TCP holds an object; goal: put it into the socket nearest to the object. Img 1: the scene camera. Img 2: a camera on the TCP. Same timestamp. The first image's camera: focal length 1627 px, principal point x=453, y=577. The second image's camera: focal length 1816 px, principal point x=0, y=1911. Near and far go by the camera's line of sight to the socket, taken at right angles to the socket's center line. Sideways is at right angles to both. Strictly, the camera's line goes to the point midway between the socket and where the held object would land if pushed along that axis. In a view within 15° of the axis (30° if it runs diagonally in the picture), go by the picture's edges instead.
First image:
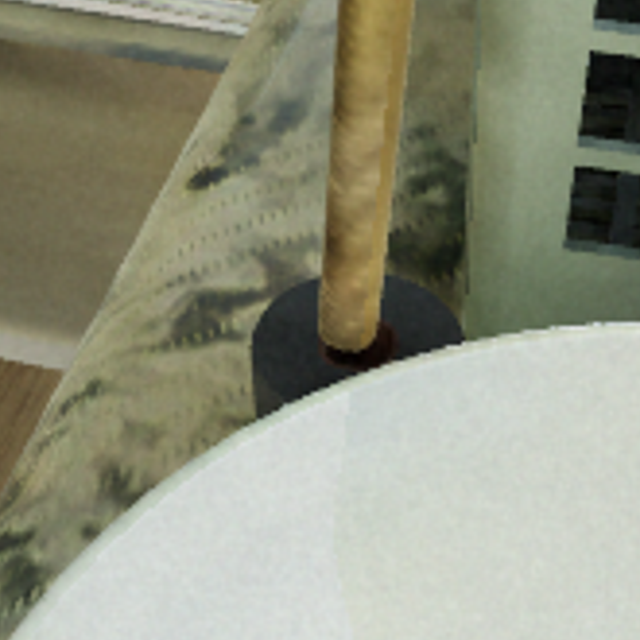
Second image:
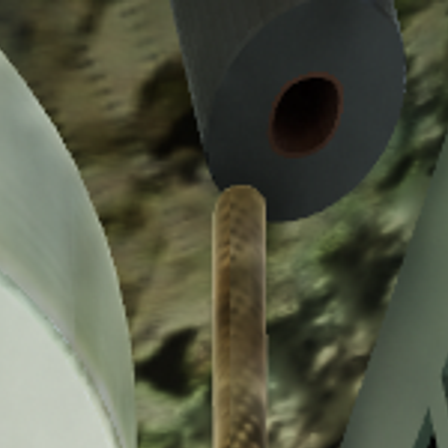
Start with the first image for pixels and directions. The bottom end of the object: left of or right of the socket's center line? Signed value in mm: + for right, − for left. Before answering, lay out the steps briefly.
Leading end at x=347, y=330, socket at x=358, y=342
Gap along the axis ≈ 10.0 mm
Pushed straight in, it lands at x=348, y=409
Its miss has a component of 11.0 px left
Scale that way ≈ 10.52 px/mm
Offset = 11.0 / 10.52 = 1.0 mm
=> -1.0
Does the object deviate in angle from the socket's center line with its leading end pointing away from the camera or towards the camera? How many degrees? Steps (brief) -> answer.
If it were straight, the object would be seen about 47° from end-on
It's seen about 36° from end-on
Its back end leans 47 - 36 = 11° towards the camera, so its leading end points away from the camera
=> away, 11°
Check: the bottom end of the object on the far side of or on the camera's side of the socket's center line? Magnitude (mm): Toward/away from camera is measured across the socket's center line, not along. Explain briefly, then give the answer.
The first image: leading end at x=347, y=330, socket at x=358, y=342
The second image: leading end at x=239, y=205, socket at x=305, y=115
Let g be the gap along the axis, d the offset away from the first image's camera, and s the offset to the right in the first image
s ≈ -1.1 mm
In the first image it looks 1.0 mm out along the axis: 0.72 g + 0.69 d = 1.0
In the second image it looks -8.1 mm across the axis (right is positive): 0.94 d - 0.33 s = -8.1
Solving: g = 10.0 mm, d = -9.0 mm
=> camera's side, 9.0 mm
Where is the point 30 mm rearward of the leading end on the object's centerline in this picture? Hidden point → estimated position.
x=369, y=83
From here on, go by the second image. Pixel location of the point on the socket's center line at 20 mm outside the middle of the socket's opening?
x=344, y=280
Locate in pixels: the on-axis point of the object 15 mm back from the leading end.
x=239, y=344
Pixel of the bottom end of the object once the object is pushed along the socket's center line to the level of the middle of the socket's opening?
x=220, y=124
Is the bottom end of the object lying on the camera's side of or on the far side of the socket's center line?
camera's side
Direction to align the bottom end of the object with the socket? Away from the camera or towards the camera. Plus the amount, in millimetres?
away, 3.7 mm
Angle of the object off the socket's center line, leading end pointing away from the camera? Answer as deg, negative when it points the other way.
0
